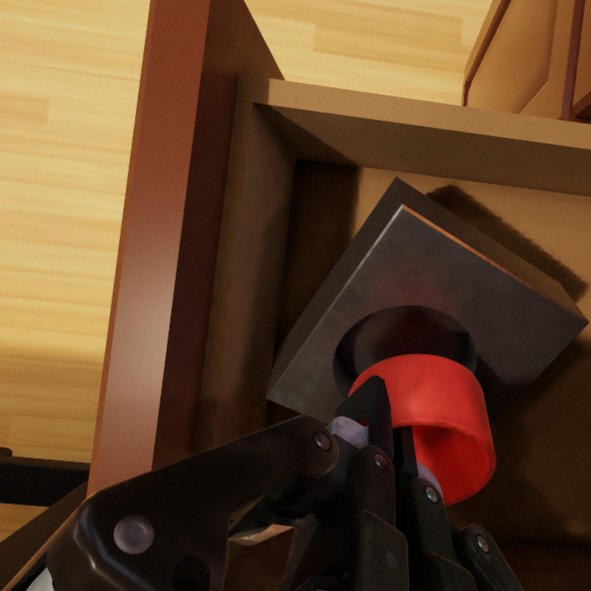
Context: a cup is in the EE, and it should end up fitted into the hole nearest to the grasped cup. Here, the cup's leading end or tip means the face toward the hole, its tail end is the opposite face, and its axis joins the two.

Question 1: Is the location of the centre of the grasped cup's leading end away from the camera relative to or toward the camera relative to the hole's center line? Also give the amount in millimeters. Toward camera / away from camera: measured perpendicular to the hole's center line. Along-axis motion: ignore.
away, 8 mm
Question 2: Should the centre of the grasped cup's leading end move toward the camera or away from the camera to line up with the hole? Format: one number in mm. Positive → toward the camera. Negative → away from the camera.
8
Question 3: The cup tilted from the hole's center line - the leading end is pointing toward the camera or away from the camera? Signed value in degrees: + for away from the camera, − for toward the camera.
-8
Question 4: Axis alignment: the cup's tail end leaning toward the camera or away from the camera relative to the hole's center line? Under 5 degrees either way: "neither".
away
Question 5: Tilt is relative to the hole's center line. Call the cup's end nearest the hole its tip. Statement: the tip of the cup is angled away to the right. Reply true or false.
true
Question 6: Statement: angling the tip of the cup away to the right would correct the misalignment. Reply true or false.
false
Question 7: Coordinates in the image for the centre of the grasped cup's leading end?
(415, 396)
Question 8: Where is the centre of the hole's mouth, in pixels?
(405, 367)
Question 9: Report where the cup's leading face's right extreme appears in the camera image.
(480, 391)
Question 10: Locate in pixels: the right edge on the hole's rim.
(476, 356)
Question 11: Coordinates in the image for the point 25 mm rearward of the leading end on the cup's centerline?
(417, 454)
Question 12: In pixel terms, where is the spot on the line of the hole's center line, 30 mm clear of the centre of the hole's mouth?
(412, 422)
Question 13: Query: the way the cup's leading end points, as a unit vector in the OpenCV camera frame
[-0.03, -0.59, 0.81]
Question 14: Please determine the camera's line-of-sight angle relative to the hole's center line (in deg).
39 degrees
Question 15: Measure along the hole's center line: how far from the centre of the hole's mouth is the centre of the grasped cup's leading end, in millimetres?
9 mm
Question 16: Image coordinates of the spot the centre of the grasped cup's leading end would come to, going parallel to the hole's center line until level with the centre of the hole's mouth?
(413, 381)
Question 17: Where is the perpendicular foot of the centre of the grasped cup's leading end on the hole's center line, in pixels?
(407, 382)
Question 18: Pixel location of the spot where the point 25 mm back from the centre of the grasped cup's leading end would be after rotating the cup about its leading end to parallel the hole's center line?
(423, 446)
